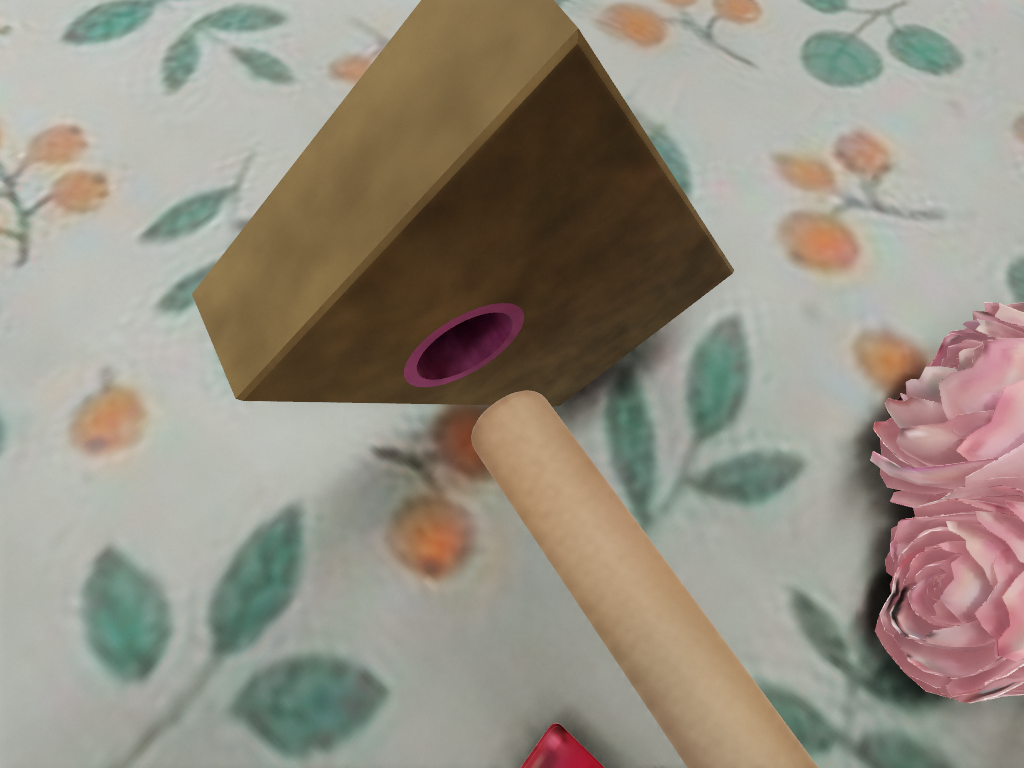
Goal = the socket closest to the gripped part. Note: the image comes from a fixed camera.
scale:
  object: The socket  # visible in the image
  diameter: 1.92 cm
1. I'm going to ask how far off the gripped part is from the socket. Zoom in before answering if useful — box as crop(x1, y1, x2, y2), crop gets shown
crop(170, 140, 730, 700)
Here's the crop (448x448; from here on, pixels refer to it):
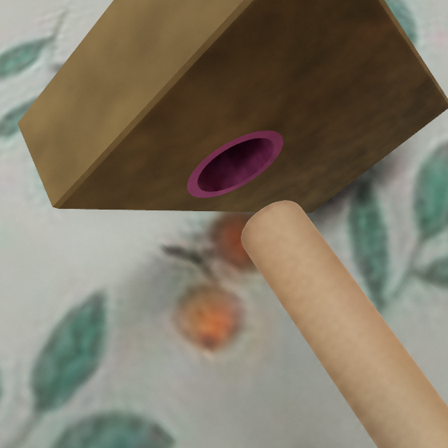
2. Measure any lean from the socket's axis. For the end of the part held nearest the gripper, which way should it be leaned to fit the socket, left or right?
left
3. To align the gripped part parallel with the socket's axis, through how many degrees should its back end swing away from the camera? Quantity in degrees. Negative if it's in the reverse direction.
-1
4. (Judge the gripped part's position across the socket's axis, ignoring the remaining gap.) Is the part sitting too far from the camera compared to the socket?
Yes
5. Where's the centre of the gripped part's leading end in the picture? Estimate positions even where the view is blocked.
(261, 212)
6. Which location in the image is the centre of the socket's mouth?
(236, 166)
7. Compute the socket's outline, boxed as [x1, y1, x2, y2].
[197, 138, 274, 191]
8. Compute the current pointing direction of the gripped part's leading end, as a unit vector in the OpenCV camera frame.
[-0.56, -0.77, 0.29]
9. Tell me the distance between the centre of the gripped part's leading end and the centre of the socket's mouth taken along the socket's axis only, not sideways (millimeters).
10.9
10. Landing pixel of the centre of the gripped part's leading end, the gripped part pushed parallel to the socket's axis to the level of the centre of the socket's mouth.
(238, 173)
